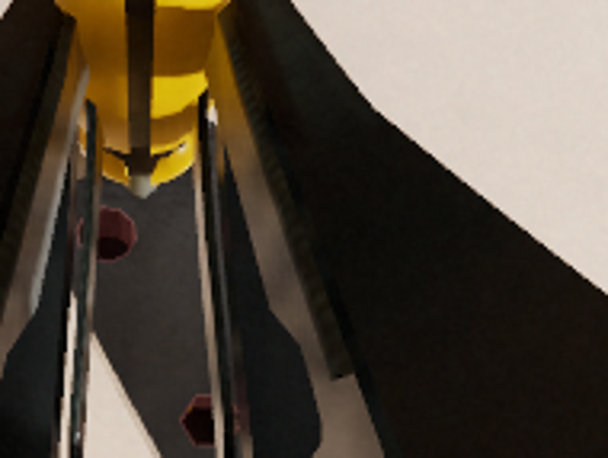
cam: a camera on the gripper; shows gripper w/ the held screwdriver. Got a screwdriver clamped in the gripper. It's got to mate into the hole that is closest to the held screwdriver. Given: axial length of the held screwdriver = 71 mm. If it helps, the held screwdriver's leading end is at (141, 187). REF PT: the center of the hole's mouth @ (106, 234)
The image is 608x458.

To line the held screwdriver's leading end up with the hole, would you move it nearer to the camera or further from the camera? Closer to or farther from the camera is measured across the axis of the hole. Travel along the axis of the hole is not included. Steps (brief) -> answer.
Leading end at (141, 187), hole at (106, 234)
Gap along the axis ≈ 7.4 mm
Pushed straight in, it lands at (141, 203)
Its miss has a component of 29.8 px further from the camera
Scale that way ≈ 5.7 px/mm
Offset = 29.8 / 5.7 = 5.2 mm
Answer: Nearer
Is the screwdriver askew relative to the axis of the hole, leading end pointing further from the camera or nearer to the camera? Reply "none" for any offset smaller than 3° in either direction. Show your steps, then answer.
Leading end at (141, 187)
50 mm back along its center line: (139, 42)
If it were straight, that would be at (142, 29)
The difference has a component of 13.3 px nearer to the camera
At about 7.95 px/mm, that's 13.3 / 7.95 = 1.7 mm
Its rear end leans asin(1.7 / 50) = 2° that way, so its leading end points further from the camera
Answer: none
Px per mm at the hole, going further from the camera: 5.8
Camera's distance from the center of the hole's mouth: 14.9 cm
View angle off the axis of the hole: 17°
